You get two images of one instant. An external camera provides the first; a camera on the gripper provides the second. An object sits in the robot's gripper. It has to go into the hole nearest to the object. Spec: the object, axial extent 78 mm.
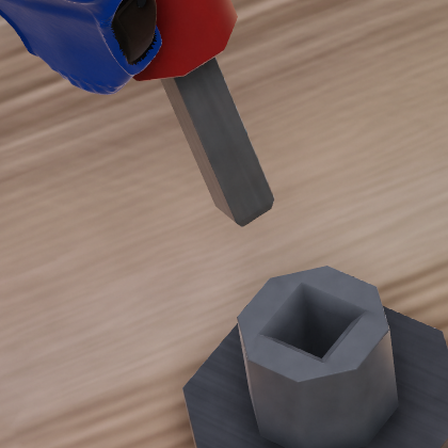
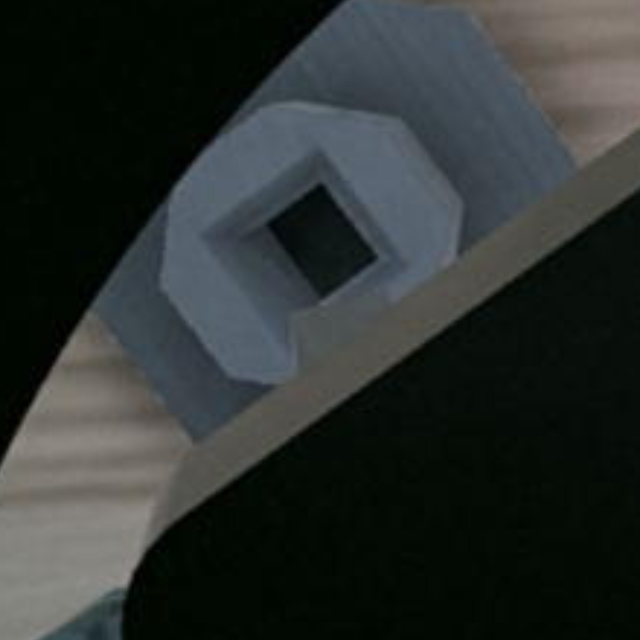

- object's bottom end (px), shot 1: (249, 211)
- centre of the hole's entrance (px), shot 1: (312, 322)
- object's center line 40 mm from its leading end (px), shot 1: (164, 14)
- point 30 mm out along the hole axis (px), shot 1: (294, 198)
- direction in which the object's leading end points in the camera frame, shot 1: [0.33, 0.75, 0.58]
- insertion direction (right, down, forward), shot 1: [0.11, 0.67, 0.74]
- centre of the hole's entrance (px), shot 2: (304, 251)
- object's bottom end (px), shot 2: (350, 337)
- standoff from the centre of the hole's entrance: 26 mm
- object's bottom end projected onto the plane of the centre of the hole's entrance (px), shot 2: (382, 301)
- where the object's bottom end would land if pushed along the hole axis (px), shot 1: (266, 317)
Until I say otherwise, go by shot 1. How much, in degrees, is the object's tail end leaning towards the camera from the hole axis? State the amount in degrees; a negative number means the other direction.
-11
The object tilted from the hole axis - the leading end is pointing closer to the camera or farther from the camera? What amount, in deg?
closer, 11°
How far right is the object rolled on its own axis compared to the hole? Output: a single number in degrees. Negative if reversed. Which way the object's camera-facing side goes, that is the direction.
-23
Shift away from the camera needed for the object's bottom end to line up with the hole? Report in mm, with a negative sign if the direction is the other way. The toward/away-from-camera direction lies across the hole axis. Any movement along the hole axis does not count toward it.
-3
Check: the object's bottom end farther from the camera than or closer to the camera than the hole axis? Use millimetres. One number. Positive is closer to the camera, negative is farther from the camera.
-3
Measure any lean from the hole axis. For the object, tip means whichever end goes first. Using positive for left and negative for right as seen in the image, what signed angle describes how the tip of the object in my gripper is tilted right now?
-12°
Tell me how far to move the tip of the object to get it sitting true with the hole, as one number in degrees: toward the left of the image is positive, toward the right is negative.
12°
